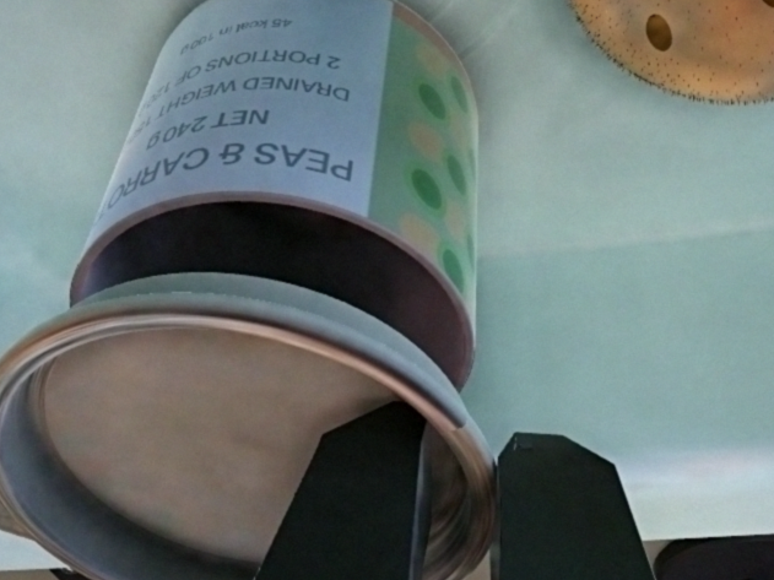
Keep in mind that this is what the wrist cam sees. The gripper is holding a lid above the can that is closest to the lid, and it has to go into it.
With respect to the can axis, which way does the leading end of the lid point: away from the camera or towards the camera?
Away
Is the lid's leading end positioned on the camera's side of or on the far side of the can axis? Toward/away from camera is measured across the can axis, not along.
Camera's side
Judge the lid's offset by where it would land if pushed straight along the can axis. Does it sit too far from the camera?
No.
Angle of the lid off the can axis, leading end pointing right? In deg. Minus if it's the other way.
2.9
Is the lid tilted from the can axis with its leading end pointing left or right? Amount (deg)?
Right, 2.9 degrees
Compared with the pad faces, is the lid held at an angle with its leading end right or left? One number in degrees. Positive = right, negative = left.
-0.7
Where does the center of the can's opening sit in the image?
[272, 343]
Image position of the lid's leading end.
[250, 439]
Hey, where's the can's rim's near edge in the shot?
[299, 207]
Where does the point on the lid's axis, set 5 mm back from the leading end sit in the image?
[242, 470]
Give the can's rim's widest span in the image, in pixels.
386 px
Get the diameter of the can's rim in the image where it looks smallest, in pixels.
240 px
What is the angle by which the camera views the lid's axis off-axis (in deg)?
52.7 degrees
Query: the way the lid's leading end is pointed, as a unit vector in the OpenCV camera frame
[0.09, -0.67, 0.73]
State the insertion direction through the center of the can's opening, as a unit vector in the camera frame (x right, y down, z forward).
[0.06, -0.74, 0.67]
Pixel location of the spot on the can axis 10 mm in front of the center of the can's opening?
[263, 395]
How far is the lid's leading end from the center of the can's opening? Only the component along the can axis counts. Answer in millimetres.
25 mm
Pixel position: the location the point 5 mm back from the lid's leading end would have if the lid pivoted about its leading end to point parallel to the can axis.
[244, 472]
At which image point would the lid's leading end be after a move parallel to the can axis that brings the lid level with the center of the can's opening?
[278, 295]
